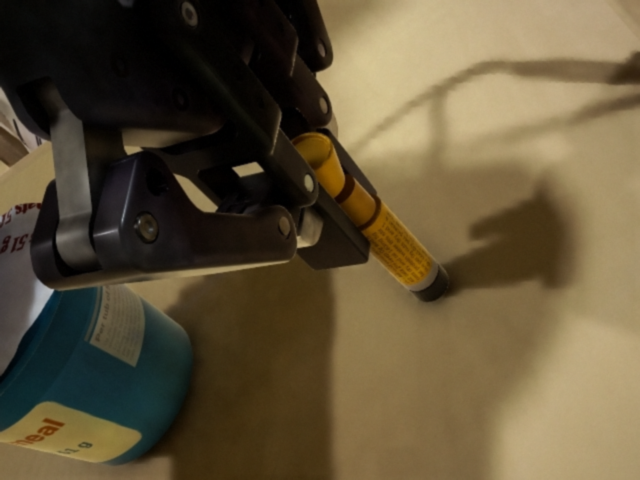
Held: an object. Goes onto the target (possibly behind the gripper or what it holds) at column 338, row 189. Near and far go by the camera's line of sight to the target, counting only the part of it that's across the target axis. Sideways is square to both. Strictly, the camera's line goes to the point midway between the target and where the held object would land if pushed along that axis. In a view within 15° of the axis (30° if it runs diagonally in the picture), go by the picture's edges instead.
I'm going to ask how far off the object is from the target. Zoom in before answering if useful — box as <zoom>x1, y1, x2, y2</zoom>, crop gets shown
<zoom>250, 120, 370, 240</zoom>
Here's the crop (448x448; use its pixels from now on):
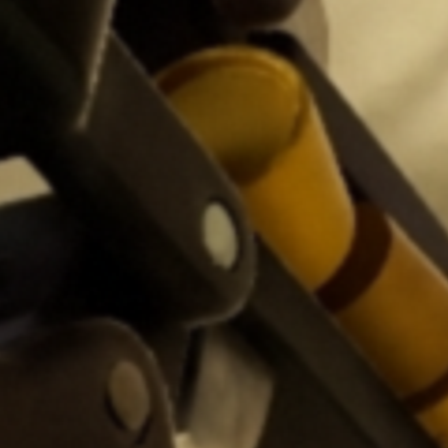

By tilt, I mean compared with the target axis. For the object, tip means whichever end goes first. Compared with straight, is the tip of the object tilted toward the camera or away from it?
The tip is tilted 12° away from the camera.

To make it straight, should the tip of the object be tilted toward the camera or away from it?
The tip should be tilted 12° toward the camera.

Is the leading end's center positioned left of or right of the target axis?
left

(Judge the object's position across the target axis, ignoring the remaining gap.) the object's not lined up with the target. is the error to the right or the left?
to the left

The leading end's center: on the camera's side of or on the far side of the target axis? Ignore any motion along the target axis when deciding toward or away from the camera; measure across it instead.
far side

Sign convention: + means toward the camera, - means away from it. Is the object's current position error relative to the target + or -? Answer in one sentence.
The error is -.

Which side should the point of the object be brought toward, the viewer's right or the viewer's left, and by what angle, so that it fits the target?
The viewer's right, 14°

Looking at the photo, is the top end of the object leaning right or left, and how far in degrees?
Right, 14°

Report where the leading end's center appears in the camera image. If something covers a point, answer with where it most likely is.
[264, 238]

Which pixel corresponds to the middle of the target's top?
[332, 260]

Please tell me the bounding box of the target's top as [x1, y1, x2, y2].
[274, 202, 391, 319]

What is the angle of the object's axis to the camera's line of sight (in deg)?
41

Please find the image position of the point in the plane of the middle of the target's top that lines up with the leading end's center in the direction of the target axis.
[296, 271]

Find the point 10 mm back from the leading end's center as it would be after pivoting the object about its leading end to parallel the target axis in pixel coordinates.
[195, 168]
